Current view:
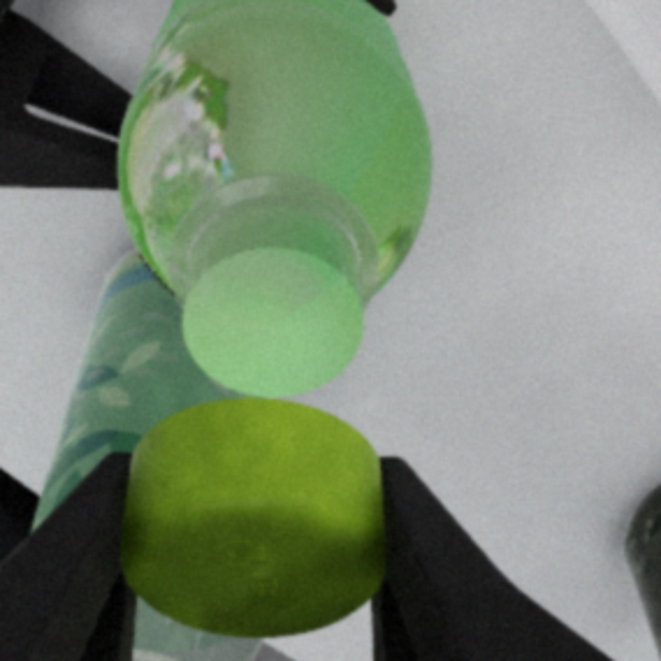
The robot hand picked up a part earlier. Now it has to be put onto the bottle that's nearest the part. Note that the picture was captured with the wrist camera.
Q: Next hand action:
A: Tilt the part's back end 8° toward the viewer, pivoting on its leading end. Move the part 2.0 mm to the right and 4.3 mm toward the viewer. Then guide it straight on.
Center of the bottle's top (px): x=273, y=327
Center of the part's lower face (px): x=255, y=483
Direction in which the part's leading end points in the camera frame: [0.03, -0.56, 0.83]
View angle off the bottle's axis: 34°
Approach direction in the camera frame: [0.01, -0.45, 0.90]
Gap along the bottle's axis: 27.2 mm
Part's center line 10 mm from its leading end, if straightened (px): x=254, y=545
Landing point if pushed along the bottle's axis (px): x=258, y=351
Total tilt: 8°
